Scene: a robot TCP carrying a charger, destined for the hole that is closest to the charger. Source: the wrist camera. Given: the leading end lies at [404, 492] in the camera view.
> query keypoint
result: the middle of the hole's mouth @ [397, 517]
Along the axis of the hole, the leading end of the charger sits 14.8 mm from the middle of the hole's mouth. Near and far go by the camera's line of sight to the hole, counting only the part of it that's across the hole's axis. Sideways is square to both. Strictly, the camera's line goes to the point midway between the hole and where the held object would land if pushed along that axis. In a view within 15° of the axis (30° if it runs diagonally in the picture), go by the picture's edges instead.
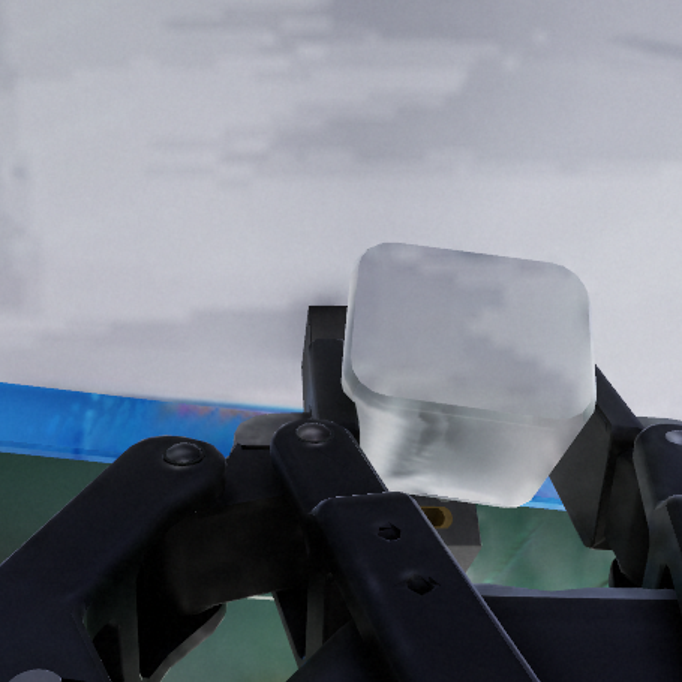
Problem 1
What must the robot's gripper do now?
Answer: Swing the charger's rear end 6° away from the camera, pivoting on its leading end. Shift the charger 1 mm right. Then guide it straight in.

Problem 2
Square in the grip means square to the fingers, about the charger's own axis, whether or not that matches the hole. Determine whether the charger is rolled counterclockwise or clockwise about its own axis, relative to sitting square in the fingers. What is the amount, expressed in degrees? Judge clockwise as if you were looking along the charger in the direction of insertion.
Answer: clockwise, 5°

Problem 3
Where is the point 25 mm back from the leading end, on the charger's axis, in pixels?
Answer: [420, 456]

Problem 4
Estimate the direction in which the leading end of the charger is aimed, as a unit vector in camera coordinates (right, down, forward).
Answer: [0.00, 0.45, 0.89]

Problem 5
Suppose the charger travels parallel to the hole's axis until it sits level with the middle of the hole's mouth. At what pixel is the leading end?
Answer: [394, 517]

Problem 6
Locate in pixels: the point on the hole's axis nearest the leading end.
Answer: [407, 493]

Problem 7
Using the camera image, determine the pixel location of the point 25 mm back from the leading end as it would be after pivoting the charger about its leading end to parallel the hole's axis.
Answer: [422, 444]
